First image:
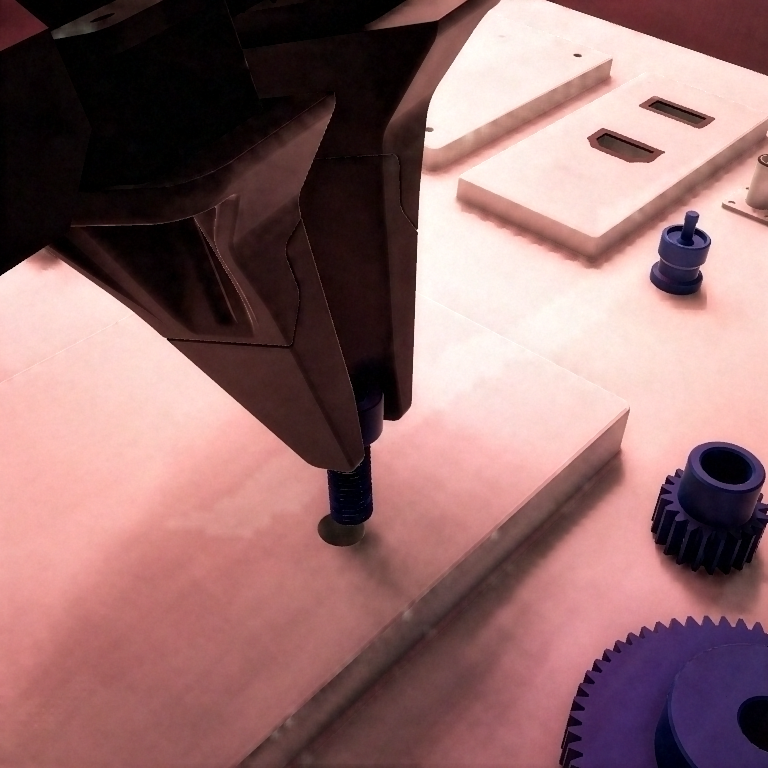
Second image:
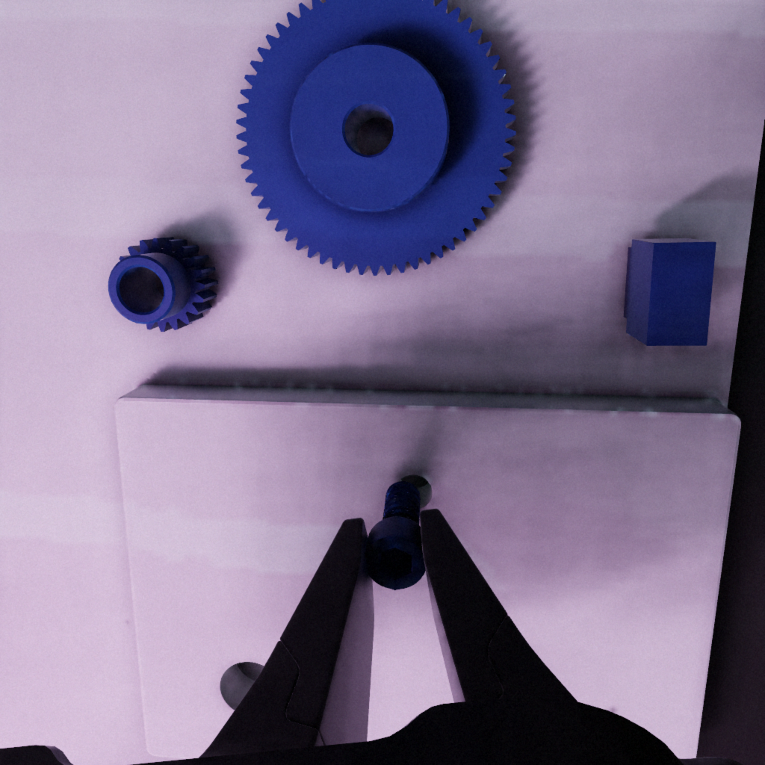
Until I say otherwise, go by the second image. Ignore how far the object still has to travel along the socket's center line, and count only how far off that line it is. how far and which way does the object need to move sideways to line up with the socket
2 mm right
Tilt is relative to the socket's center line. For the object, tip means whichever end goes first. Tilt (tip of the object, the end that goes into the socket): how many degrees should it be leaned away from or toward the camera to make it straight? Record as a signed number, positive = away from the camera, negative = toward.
5°
